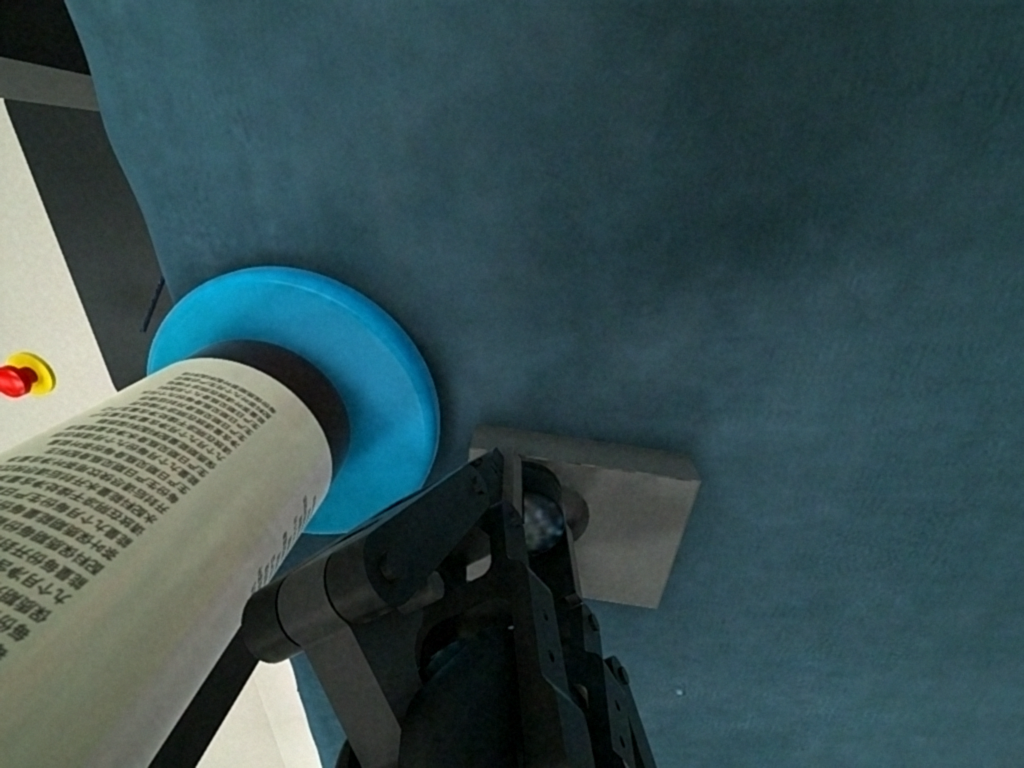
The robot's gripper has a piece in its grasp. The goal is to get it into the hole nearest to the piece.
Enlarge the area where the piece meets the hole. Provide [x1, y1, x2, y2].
[390, 300, 650, 560]
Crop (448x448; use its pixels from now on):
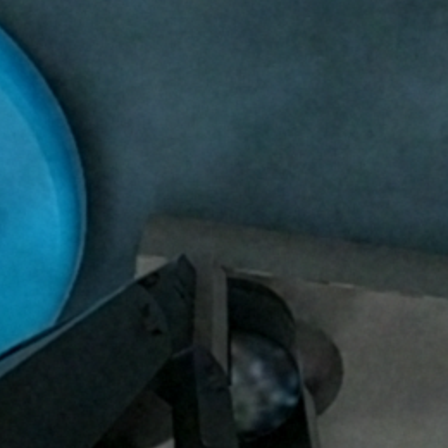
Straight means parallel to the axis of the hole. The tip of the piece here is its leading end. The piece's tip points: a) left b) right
a
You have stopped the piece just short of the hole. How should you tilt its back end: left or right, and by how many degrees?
Left, 2°
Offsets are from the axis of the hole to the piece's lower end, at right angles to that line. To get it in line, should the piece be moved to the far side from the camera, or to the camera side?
To the far side from the camera, 11.9 mm.
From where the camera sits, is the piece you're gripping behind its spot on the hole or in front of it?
In front
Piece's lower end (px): [228, 332]
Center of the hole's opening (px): [272, 374]
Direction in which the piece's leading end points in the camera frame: [0.04, -0.42, 0.91]
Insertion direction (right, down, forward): [0.08, -0.40, 0.91]
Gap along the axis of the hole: 1.5 mm
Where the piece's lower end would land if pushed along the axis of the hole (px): [229, 328]
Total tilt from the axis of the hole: 2°
